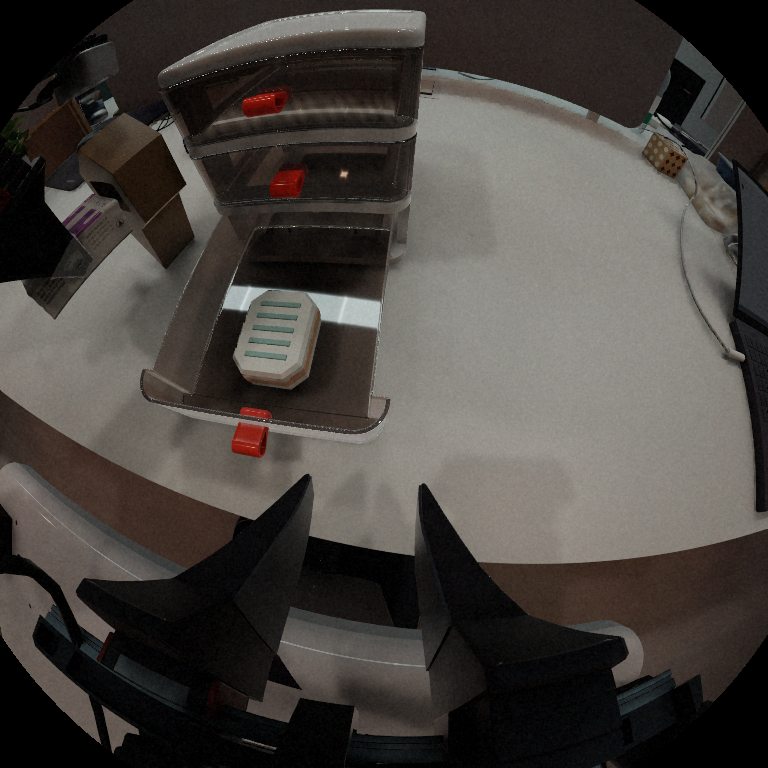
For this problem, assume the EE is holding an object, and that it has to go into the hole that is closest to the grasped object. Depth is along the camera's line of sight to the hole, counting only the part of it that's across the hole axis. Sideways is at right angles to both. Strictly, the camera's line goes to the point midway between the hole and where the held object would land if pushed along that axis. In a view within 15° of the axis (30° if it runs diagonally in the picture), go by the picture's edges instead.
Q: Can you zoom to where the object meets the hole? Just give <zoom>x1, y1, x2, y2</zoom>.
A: <zoom>0, 160, 180, 340</zoom>
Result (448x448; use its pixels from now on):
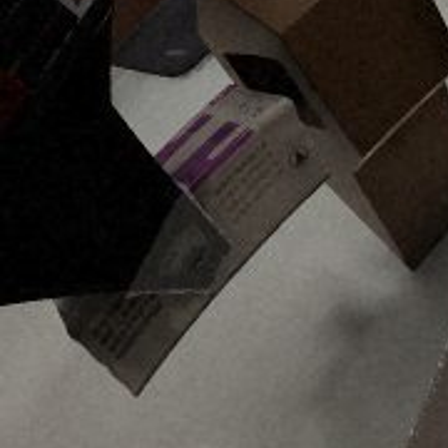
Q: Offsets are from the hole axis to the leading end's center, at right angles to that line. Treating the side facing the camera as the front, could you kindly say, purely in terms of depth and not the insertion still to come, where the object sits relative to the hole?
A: In front of it
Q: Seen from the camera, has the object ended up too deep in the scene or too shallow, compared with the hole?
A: Too shallow
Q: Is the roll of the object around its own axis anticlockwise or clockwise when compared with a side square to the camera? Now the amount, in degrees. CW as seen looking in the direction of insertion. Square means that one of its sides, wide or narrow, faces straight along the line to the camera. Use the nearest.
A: clockwise, 20 deg
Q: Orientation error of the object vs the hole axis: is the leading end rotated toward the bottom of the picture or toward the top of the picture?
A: down
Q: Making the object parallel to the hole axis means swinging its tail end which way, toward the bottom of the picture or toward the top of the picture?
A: down
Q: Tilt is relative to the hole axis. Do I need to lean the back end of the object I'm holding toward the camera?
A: No.
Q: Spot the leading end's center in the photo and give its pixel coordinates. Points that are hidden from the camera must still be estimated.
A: [278, 123]
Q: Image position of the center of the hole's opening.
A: [270, 88]
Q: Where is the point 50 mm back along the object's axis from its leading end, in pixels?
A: [146, 258]
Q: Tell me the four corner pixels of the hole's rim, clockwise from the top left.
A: [220, 51], [277, 57], [329, 132], [266, 113]
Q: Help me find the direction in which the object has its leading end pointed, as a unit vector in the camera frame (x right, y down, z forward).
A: [0.47, -0.80, 0.38]
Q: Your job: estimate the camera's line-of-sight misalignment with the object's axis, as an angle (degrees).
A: 77 deg
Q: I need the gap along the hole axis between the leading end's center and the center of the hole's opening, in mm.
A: 8.2 mm
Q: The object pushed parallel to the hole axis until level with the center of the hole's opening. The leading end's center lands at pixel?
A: [299, 102]
